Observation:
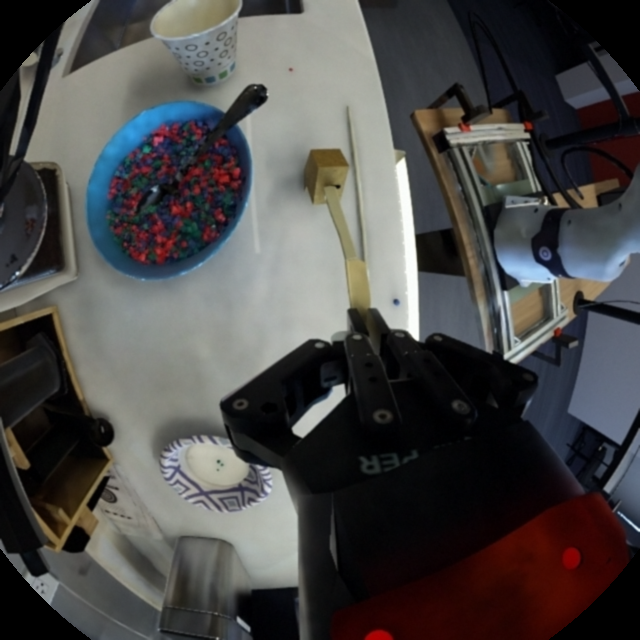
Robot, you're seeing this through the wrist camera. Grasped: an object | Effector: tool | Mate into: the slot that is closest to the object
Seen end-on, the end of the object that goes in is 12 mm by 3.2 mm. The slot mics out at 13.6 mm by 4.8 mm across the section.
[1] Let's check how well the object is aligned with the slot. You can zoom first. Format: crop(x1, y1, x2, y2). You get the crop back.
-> crop(270, 130, 370, 230)
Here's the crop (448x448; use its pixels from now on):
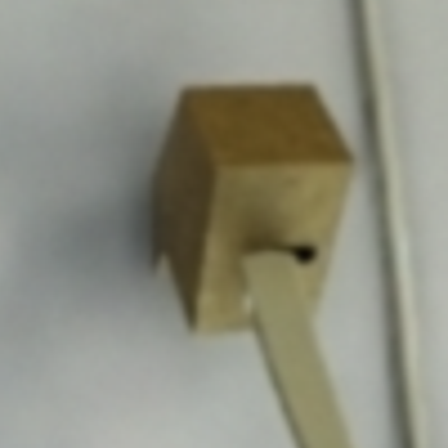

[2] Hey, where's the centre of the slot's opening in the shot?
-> (282, 256)

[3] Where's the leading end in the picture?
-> (263, 253)

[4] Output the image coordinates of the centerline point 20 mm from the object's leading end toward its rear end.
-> (279, 319)

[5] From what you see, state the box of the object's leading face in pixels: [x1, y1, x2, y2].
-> [238, 246, 288, 259]

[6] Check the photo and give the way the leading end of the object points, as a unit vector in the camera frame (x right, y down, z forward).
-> [-0.13, -0.92, 0.37]

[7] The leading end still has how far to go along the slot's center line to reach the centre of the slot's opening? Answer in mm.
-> 2.1 mm

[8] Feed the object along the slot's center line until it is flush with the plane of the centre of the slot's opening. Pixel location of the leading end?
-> (260, 246)

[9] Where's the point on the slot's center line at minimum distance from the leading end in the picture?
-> (284, 262)

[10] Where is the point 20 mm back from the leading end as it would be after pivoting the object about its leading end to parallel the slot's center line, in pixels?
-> (290, 321)

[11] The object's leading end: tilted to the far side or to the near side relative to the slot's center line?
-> far side

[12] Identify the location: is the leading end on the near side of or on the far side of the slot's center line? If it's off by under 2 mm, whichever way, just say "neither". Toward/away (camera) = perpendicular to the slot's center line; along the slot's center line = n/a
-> near side

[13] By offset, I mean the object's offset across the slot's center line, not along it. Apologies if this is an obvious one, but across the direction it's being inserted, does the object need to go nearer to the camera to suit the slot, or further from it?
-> further

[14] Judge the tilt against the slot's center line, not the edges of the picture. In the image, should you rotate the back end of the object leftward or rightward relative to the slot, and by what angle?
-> Rightward, 5°

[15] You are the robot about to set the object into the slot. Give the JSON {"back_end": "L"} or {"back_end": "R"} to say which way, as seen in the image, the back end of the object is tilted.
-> {"back_end": "L"}

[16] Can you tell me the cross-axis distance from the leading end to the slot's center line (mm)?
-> 5.8
